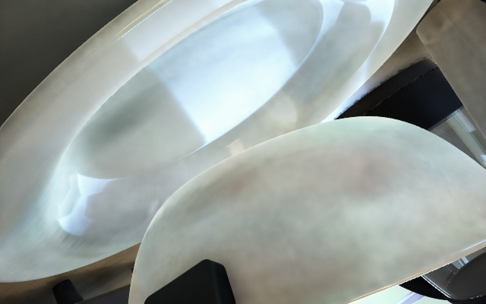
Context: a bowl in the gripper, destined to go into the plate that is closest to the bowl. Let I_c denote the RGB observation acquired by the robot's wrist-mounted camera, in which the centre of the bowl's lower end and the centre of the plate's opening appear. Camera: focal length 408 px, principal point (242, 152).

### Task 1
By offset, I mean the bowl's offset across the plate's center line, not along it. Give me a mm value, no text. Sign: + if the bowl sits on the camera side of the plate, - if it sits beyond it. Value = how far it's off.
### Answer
-16.8
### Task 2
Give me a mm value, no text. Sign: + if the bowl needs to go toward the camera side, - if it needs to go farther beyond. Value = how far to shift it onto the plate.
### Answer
16.8
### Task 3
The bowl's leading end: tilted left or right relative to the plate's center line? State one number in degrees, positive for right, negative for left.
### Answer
13
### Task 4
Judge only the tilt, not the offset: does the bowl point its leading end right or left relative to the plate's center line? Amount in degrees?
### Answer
Right, 13 degrees
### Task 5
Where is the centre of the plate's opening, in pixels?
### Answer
(247, 119)
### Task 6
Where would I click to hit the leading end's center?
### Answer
(271, 159)
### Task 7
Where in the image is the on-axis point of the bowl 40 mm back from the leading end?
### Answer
(312, 263)
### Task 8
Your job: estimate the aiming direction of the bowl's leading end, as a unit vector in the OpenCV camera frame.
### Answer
[-0.35, -0.91, 0.22]
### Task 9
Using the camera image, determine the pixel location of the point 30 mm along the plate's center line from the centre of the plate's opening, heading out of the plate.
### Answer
(298, 192)
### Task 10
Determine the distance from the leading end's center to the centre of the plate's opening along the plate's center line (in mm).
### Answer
13.4 mm
